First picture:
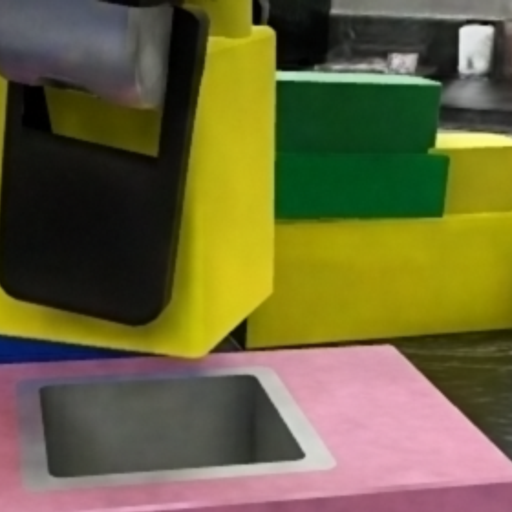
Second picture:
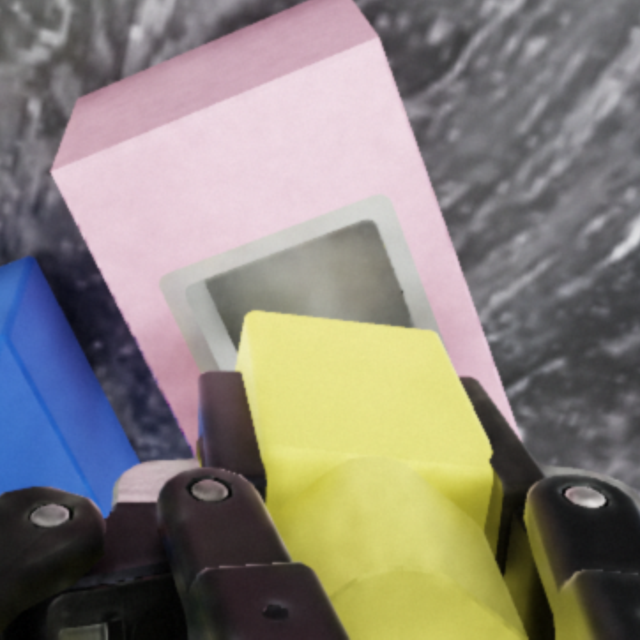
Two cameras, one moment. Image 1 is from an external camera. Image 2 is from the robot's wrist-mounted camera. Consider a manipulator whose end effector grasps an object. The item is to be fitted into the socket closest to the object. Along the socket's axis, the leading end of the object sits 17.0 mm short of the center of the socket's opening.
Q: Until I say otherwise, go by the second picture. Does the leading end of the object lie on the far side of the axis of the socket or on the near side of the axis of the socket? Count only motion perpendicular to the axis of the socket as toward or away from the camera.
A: far side
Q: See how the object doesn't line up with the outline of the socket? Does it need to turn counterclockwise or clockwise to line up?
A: counterclockwise
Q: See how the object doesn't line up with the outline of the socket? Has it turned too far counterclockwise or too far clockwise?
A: clockwise
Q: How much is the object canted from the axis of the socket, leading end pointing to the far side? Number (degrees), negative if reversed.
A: -0.9
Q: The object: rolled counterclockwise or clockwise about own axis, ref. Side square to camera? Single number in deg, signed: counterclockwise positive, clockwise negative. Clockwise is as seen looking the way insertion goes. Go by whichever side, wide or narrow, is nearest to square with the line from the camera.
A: -23.0
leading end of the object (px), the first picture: (138, 310)
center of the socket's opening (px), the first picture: (164, 420)
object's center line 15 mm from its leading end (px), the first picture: (133, 206)
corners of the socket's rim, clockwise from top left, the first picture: (38, 385), (254, 373), (308, 459), (49, 478)
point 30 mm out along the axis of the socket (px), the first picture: (161, 221)
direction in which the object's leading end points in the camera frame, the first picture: [-0.01, 0.91, 0.42]
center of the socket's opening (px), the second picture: (310, 335)
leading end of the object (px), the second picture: (324, 402)
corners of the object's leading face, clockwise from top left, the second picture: (245, 308), (440, 330), (397, 488), (216, 469)
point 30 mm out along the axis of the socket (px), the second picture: (330, 429)
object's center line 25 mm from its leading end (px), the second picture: (349, 496)
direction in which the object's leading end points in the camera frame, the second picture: [0.02, -0.43, 0.90]
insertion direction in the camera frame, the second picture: [0.05, -0.42, 0.91]
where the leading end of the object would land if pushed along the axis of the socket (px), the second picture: (314, 351)
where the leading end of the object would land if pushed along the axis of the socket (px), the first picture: (140, 420)
